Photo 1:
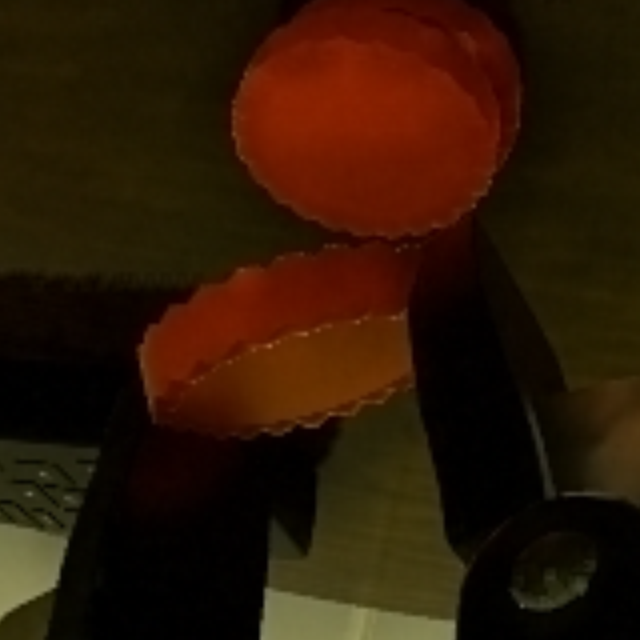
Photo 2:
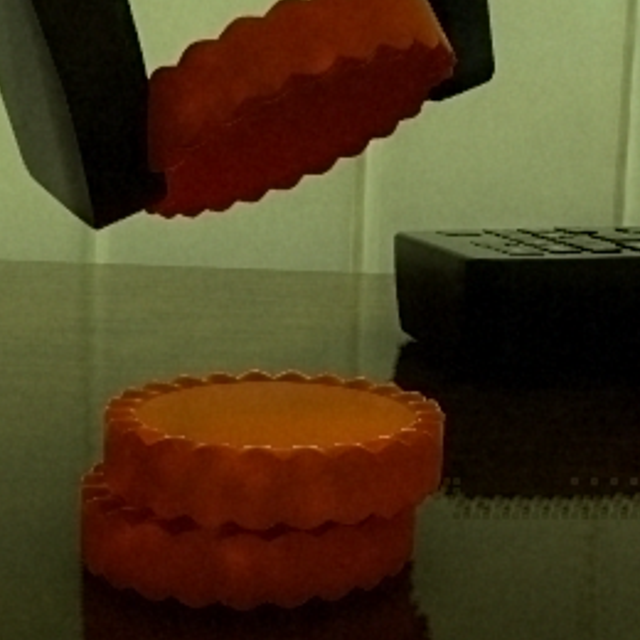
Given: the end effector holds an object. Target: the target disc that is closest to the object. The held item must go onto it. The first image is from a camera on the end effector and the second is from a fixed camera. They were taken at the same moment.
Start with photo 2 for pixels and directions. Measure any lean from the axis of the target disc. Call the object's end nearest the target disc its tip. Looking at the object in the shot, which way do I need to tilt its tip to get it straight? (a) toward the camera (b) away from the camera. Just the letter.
b
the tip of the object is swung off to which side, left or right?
right
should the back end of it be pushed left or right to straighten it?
right
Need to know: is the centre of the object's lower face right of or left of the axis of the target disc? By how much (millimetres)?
right, 1.7 mm
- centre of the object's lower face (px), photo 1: (294, 321)
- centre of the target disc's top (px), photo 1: (360, 150)
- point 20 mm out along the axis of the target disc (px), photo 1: (322, 283)
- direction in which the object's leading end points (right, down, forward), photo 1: [-0.26, -0.81, 0.52]
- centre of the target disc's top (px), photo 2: (277, 404)
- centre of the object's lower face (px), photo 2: (303, 140)
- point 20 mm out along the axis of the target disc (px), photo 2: (282, 194)
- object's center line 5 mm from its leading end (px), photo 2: (280, 92)
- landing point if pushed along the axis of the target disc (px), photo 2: (295, 404)
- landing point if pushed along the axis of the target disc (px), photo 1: (346, 150)
